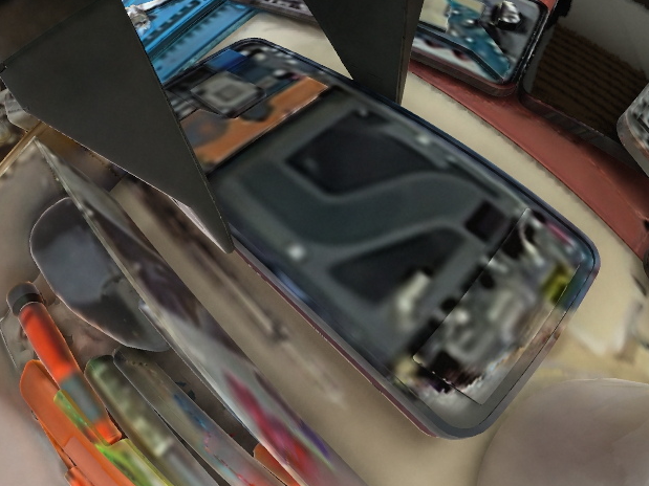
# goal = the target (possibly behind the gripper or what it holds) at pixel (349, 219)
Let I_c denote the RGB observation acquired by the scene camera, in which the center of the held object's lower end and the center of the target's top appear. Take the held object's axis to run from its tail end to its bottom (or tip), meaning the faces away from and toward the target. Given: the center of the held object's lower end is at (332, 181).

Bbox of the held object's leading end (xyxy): [115, 47, 593, 466]
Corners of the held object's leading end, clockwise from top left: (115, 133), (252, 47), (593, 265), (463, 466)
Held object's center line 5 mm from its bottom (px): (332, 170)
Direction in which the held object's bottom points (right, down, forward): [0.15, 0.50, 0.85]
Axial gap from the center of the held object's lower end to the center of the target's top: 22.9 mm
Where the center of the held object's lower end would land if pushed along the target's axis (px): (338, 211)
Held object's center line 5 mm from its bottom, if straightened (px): (330, 173)
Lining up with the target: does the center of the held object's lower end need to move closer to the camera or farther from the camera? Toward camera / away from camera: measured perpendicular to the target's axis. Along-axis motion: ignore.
Closer
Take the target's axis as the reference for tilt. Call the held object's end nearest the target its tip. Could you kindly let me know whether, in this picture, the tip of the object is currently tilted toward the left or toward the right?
The tip is tilted toward the left.
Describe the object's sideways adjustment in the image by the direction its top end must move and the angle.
Left, 8°
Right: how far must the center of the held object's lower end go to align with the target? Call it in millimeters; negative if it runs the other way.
+3.2
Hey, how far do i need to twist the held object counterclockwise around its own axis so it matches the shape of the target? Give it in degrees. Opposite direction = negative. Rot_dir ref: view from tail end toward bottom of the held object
0
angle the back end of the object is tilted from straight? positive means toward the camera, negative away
-11°
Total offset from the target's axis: 5.2 mm
